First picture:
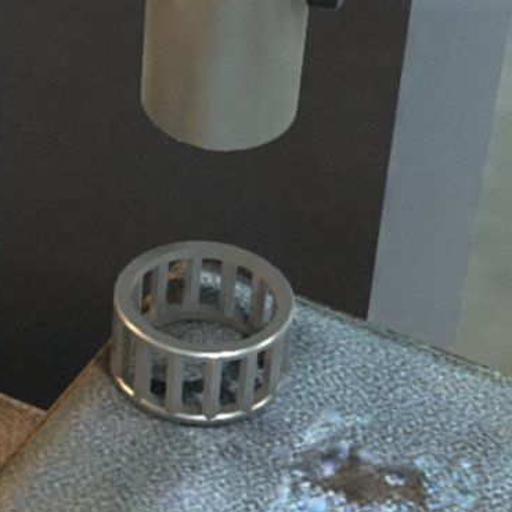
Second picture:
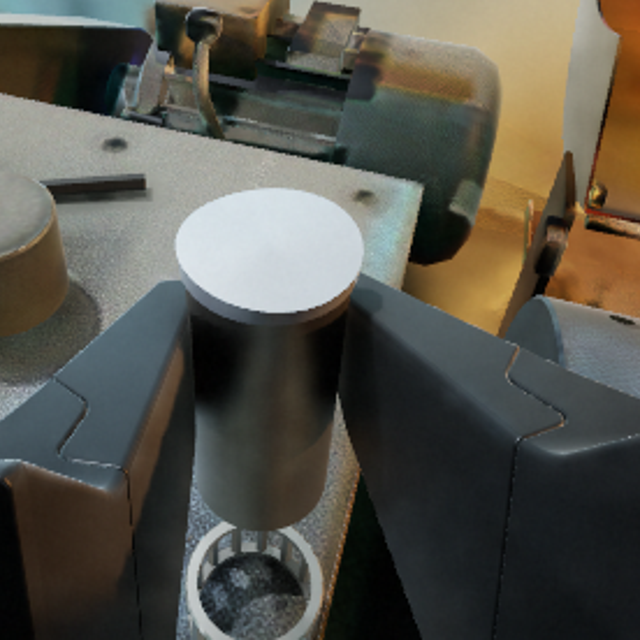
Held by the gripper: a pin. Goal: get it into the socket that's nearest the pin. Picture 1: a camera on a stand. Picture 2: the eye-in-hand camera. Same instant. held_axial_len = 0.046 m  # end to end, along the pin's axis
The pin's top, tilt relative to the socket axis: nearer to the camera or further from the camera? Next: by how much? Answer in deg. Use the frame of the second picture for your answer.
4° further

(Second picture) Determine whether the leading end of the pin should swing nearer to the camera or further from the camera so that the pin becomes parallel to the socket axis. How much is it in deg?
4° further
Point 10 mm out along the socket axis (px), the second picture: [255, 555]
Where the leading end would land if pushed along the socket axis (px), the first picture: [202, 305]

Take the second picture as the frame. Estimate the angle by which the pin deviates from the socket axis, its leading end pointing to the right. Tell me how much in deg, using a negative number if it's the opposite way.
+1
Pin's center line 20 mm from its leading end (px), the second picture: [263, 385]
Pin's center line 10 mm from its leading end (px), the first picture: [224, 40]
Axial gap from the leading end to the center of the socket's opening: 33.8 mm
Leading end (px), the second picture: [260, 471]
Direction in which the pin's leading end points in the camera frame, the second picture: [0.00, 0.80, 0.61]
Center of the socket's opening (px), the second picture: [254, 580]
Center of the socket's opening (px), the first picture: [205, 295]
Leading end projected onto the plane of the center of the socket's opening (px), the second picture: [254, 567]

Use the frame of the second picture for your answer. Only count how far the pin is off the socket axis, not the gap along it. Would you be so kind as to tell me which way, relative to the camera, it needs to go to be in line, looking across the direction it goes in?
Toward the camera

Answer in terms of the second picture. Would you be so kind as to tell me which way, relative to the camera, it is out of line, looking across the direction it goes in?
Away from the camera
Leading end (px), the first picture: [219, 102]
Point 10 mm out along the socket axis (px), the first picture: [210, 238]
